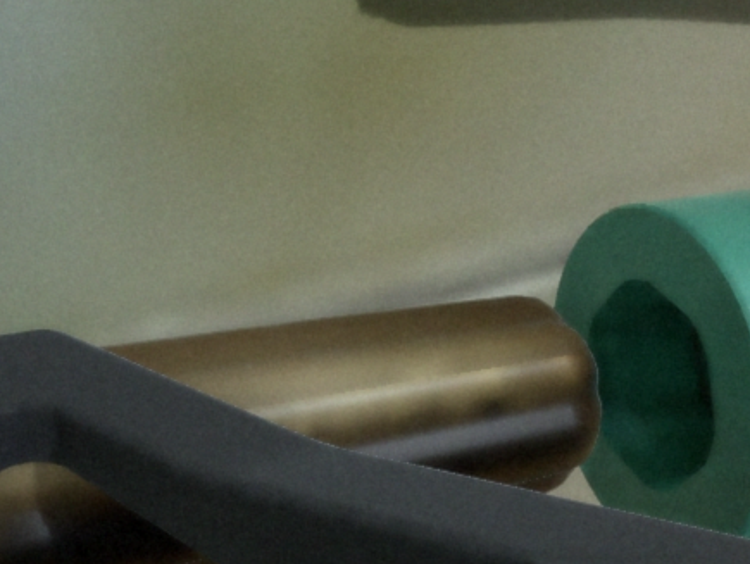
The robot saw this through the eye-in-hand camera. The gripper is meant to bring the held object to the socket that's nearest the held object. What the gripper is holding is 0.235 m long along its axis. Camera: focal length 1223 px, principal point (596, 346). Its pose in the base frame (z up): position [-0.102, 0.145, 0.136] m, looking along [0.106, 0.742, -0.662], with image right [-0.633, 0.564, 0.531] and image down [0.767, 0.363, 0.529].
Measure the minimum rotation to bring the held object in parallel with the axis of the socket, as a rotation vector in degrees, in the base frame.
[-2, -1, 0]

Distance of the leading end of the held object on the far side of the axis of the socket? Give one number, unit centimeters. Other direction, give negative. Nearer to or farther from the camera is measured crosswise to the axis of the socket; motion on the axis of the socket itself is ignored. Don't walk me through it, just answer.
0.24

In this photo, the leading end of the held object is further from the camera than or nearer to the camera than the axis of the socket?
further

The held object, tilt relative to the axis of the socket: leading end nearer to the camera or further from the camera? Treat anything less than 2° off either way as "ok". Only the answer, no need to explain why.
ok

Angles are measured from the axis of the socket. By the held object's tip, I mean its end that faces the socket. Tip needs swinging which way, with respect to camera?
Away from the camera.

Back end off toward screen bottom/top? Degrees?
Toward screen top, 2°

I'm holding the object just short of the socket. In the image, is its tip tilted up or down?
Down

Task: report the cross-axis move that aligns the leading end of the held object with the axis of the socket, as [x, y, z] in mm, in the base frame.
[-0.2, -0.1, 3.0]

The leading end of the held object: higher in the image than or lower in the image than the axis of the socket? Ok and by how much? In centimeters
0.17 cm higher

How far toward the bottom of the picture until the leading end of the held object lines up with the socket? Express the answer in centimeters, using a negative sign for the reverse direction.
0.17

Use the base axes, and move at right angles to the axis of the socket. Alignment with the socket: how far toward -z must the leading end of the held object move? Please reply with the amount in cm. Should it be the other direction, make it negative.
-0.30
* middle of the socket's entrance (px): (646, 386)
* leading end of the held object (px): (579, 385)
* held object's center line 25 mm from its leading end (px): (373, 422)
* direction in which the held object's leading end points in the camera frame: [0.85, -0.14, 0.51]
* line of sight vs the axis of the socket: 56°

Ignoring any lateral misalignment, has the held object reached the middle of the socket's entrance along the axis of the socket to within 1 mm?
no
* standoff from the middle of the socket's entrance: 0.74 cm
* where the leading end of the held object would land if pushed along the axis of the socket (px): (632, 374)
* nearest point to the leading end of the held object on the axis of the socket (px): (593, 398)
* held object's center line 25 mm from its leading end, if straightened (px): (377, 428)
